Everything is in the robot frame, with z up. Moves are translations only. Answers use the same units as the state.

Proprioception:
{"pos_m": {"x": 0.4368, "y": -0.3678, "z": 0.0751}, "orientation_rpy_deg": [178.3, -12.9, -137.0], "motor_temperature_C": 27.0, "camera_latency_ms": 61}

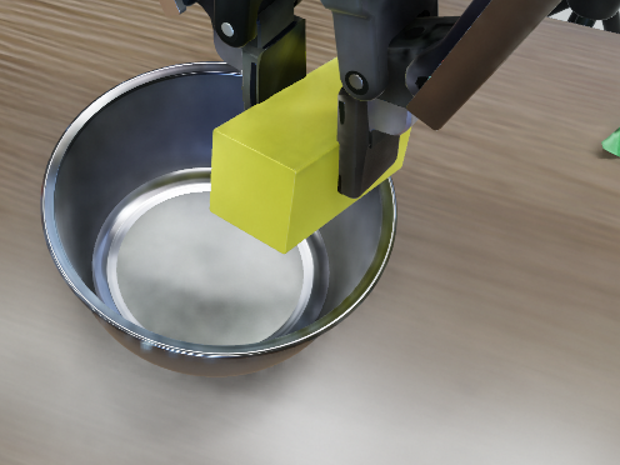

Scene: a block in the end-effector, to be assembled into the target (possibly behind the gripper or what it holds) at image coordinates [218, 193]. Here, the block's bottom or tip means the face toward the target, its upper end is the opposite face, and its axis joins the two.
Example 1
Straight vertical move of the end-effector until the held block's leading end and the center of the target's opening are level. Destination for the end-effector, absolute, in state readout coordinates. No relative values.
{"x": 0.4368, "y": -0.3678, "z": 0.0596}
